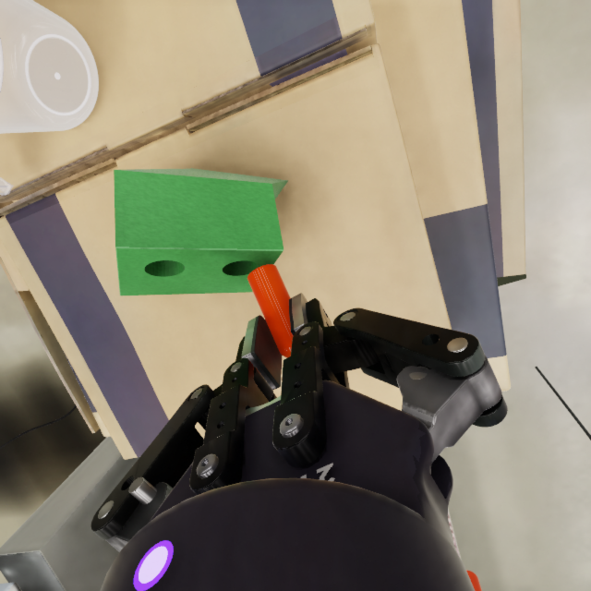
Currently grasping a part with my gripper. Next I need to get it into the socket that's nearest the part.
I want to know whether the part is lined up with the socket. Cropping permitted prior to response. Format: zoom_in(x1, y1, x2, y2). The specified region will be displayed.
zoom_in(200, 210, 360, 370)
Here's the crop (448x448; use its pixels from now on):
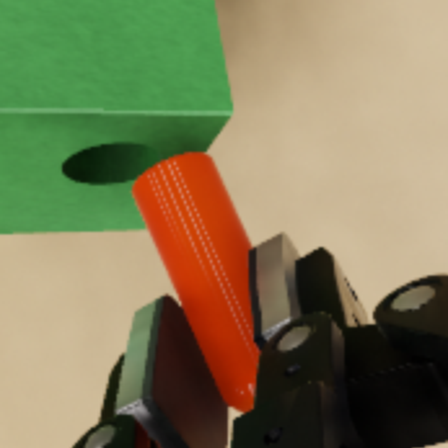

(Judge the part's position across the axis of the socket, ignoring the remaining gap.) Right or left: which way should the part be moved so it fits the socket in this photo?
left

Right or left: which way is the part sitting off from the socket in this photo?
right

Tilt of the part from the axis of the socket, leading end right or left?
left

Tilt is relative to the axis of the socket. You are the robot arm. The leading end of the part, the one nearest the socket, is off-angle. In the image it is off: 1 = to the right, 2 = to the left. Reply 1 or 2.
2

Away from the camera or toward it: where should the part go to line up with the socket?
Away from it
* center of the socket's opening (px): (112, 164)
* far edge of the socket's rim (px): (116, 183)
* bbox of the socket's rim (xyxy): [61, 142, 161, 184]
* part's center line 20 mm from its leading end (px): (213, 267)
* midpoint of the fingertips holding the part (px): (235, 309)
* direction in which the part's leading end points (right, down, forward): [-0.40, -0.86, 0.31]
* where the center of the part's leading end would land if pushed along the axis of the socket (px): (167, 145)
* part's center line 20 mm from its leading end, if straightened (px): (187, 274)
